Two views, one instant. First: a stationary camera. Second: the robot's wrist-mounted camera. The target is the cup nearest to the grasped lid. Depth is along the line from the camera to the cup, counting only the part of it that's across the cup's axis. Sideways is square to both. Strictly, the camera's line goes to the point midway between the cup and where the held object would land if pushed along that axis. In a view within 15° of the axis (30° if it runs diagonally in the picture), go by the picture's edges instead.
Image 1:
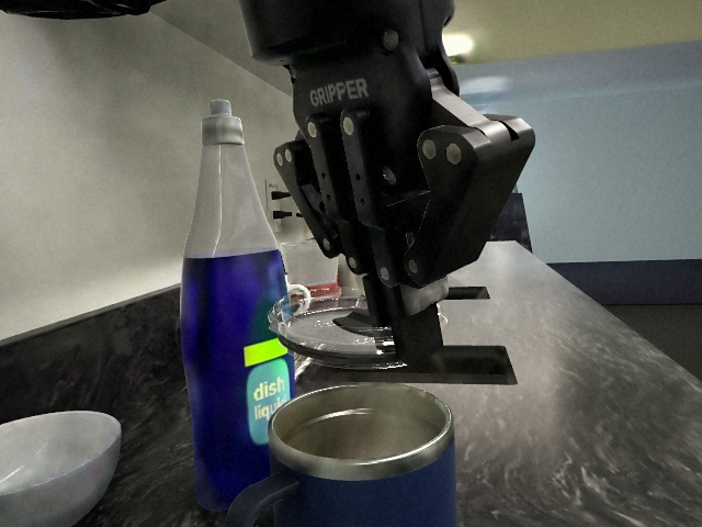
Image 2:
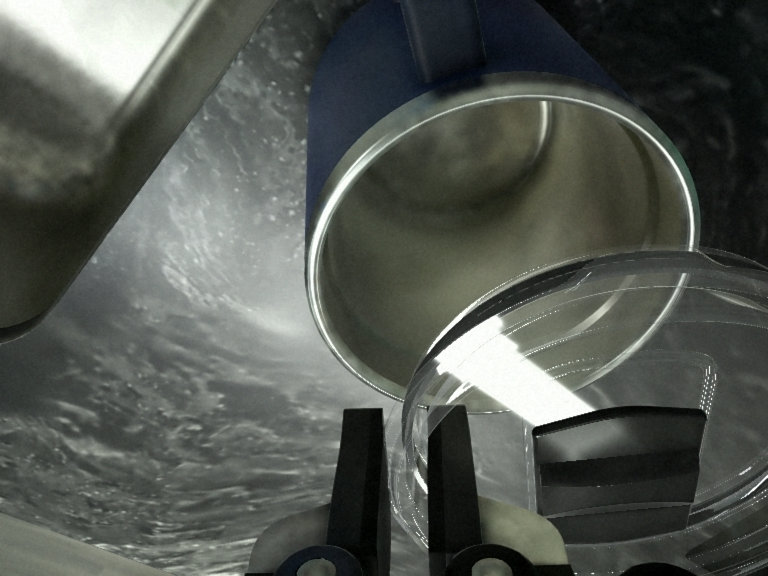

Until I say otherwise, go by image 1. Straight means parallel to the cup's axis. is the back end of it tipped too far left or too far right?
right
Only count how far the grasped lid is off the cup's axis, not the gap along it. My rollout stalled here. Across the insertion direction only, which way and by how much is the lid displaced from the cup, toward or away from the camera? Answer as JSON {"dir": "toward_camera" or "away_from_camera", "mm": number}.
{"dir": "away_from_camera", "mm": 17.4}
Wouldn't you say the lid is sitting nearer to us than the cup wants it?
No
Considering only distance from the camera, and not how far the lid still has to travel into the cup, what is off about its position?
It is too far from the camera
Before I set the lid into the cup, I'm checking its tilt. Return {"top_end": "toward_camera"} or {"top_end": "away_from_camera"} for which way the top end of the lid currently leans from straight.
{"top_end": "toward_camera"}
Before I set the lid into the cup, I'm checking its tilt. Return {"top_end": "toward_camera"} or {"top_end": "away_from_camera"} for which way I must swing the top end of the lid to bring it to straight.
{"top_end": "away_from_camera"}
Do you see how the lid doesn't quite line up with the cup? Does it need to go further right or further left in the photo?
It needs to go further left.
